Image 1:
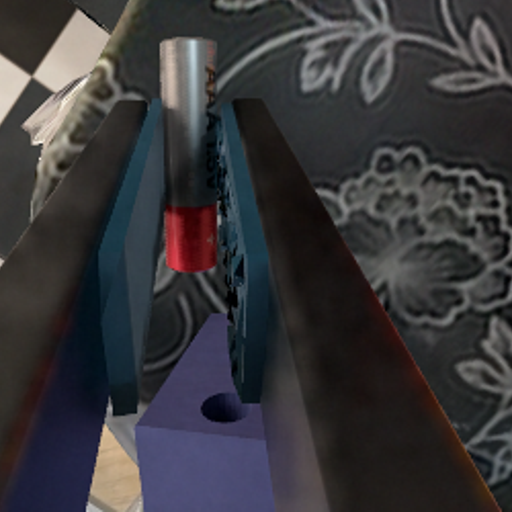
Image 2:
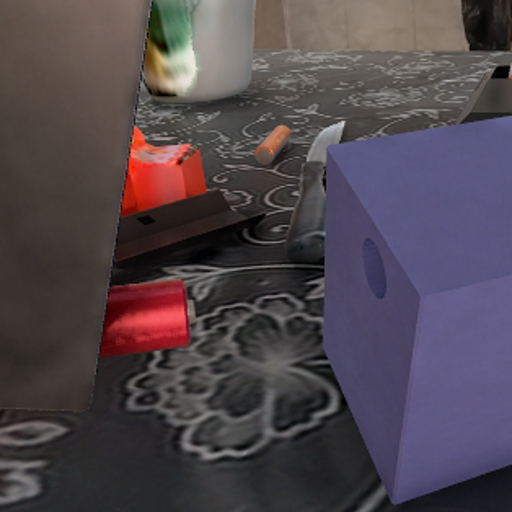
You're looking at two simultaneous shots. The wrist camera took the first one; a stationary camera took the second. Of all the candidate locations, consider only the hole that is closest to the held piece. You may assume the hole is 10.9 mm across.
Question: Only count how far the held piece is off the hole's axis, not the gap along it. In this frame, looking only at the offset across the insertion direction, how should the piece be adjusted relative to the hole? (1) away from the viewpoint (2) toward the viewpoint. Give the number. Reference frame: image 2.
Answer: 1

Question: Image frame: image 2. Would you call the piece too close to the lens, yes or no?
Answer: Yes

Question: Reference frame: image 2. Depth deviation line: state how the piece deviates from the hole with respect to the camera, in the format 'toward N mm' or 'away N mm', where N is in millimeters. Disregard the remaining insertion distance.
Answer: toward 5 mm

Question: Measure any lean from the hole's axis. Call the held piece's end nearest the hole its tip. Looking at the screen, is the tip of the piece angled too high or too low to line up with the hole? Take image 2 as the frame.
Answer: Too low
